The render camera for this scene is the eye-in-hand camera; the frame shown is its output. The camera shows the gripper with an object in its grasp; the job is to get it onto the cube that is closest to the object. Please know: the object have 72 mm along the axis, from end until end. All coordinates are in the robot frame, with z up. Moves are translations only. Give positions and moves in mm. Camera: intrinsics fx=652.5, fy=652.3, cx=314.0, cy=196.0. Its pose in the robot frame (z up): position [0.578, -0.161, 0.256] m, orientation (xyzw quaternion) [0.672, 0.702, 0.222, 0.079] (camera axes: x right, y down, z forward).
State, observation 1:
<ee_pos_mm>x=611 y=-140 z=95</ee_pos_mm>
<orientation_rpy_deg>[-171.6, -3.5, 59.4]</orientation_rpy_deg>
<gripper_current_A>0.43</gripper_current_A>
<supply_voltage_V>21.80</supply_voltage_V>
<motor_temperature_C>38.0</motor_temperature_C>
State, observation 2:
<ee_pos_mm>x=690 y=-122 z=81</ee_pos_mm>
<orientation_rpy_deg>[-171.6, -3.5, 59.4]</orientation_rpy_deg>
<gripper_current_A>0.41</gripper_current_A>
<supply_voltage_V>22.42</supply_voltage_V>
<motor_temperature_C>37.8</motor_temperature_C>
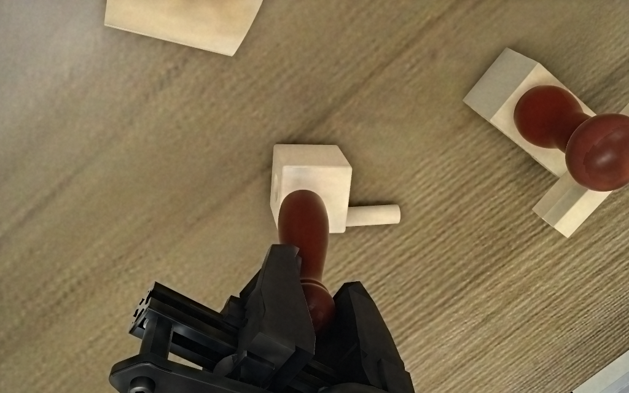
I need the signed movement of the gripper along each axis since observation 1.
x=79 y=18 z=-14
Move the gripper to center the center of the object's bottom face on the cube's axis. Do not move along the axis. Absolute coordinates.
x=693 y=-115 z=81
